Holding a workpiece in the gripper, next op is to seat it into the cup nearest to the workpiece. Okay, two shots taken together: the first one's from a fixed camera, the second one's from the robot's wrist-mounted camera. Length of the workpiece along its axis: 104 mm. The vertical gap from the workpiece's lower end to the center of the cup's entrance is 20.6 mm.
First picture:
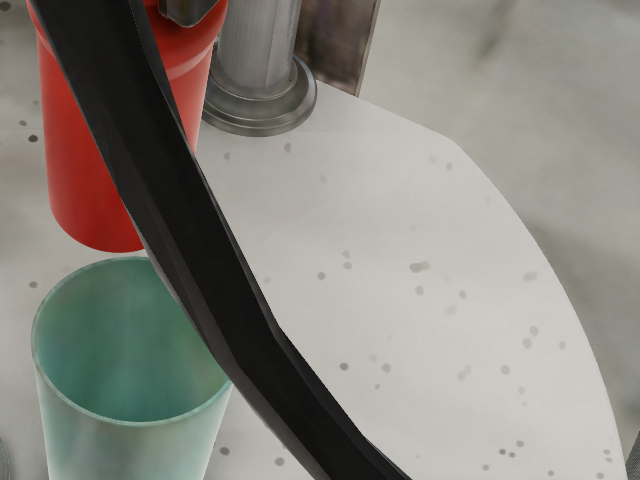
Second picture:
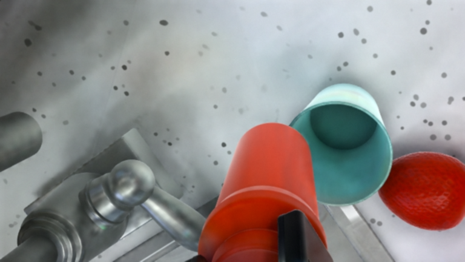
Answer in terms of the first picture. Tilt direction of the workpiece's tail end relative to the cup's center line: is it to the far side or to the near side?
near side

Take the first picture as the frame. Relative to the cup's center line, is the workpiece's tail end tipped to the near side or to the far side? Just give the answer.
near side

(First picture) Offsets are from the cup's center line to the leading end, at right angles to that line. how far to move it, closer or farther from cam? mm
closer, 23.5 mm

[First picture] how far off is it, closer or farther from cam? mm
farther, 23.5 mm

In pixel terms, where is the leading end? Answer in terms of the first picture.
[118, 197]

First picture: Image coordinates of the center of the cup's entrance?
[138, 336]

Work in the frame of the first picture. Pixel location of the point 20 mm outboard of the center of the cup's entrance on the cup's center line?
[143, 281]

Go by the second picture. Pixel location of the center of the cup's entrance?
[335, 155]

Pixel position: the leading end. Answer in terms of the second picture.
[272, 157]

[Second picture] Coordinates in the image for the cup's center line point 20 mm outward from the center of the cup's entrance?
[332, 170]

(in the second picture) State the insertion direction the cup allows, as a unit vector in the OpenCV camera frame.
[0.24, -0.27, 0.93]

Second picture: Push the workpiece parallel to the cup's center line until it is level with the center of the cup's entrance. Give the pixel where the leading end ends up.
[280, 142]

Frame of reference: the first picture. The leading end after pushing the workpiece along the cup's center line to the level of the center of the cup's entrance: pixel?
[114, 255]
